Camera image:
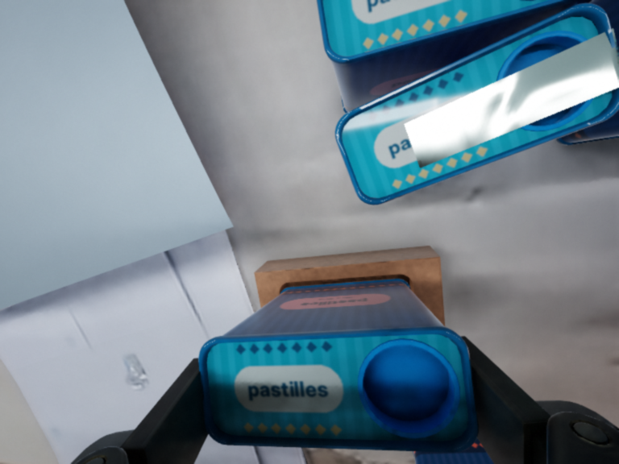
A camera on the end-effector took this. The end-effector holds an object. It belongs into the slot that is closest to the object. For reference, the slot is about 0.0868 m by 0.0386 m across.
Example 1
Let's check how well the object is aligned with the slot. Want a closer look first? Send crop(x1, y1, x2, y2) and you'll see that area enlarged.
crop(190, 164, 490, 464)
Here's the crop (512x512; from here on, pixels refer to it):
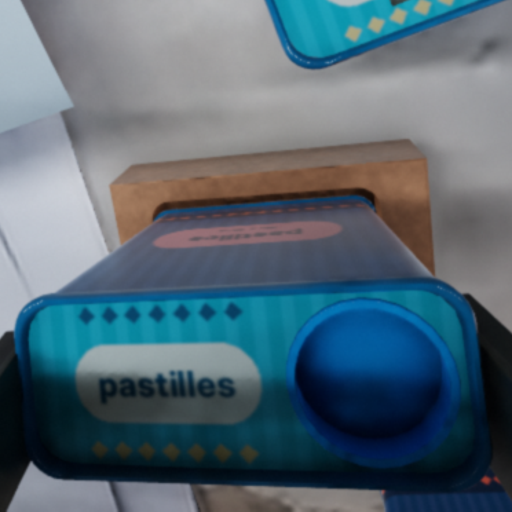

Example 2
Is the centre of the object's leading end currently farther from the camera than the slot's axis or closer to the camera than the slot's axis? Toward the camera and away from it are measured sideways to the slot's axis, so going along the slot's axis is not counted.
closer

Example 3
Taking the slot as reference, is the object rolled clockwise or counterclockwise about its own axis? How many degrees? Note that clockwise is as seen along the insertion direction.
0°

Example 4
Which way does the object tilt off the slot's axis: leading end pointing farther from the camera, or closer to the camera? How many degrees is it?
farther, 12°

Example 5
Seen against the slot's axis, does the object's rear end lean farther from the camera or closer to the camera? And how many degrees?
closer, 12°

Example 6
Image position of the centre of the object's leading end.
(263, 248)

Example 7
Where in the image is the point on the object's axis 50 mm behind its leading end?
(251, 297)

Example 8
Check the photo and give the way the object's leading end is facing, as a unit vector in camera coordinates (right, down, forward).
[0.19, 0.02, 0.98]

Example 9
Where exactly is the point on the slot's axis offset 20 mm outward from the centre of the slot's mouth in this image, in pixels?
(260, 269)

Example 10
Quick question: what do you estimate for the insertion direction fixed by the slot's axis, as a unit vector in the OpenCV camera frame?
[0.19, -0.20, 0.96]

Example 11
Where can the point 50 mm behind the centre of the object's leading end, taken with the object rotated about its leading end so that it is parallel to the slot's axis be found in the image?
(250, 336)

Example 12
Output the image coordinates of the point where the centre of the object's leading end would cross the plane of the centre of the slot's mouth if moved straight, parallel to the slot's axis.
(264, 240)

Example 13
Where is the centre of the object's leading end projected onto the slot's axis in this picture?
(263, 250)
